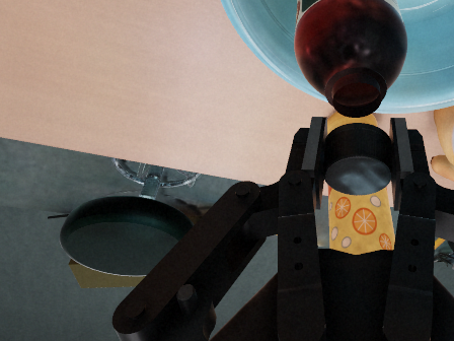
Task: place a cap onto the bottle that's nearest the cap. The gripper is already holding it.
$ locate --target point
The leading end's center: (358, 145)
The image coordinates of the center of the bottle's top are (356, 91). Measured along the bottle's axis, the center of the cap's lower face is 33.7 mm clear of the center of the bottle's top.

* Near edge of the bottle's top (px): (353, 67)
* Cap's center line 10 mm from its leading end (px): (357, 162)
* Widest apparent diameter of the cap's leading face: 67 px
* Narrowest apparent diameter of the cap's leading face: 43 px
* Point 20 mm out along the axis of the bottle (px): (359, 120)
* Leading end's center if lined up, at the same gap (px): (362, 142)
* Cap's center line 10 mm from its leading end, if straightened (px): (360, 162)
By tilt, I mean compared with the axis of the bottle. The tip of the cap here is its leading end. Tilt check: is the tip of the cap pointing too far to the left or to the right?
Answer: right
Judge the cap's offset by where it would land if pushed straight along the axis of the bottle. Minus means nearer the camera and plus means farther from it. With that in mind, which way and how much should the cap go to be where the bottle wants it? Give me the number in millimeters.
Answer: -1 mm
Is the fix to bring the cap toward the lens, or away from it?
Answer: Toward the lens, 1 mm.
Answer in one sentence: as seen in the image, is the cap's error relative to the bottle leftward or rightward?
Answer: Its error is leftward.
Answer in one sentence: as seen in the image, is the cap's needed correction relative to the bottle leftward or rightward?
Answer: Its needed correction is rightward.
